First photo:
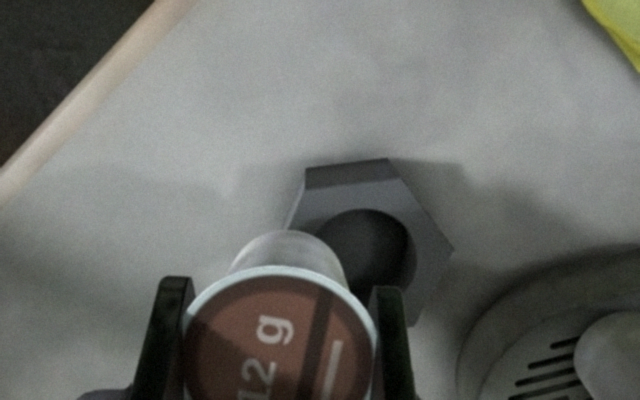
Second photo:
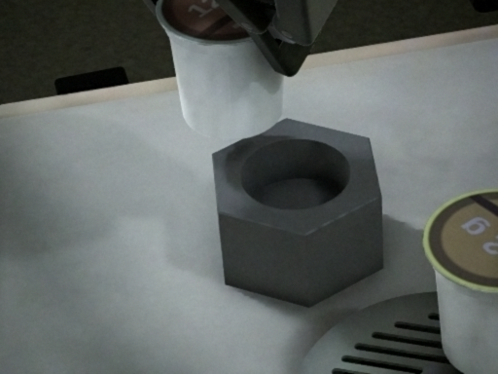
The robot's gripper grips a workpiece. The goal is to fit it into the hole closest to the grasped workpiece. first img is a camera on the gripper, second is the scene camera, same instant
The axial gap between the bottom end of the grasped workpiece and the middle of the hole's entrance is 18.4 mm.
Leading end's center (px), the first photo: (287, 282)
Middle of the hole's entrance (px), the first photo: (361, 261)
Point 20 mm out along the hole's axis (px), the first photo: (367, 286)
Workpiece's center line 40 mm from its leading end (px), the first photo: (279, 351)
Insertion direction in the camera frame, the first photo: [-0.01, -0.28, 0.96]
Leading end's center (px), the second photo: (233, 110)
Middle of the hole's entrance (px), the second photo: (295, 173)
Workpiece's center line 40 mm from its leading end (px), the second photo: (226, 17)
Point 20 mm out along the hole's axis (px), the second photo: (292, 129)
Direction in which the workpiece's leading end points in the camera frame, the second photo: [0.05, 0.78, 0.62]
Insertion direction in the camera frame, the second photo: [0.06, 0.77, 0.64]
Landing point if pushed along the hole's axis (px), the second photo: (236, 151)
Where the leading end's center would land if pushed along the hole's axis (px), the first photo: (290, 259)
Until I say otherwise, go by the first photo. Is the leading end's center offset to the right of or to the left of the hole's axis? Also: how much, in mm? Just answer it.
Left, 25 mm
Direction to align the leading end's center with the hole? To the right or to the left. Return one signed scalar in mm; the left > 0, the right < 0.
-25
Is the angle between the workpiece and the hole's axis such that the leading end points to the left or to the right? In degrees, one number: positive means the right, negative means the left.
0
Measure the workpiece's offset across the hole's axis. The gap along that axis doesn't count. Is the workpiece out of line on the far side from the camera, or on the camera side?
On the camera side, 3 mm.
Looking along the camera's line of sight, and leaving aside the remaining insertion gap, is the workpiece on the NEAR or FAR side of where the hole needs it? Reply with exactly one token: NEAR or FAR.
NEAR
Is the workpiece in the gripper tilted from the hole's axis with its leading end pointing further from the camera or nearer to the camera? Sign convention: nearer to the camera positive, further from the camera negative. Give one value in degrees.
-1
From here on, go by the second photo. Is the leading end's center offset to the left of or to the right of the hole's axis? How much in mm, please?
Left, 20 mm
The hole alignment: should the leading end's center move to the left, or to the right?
Right
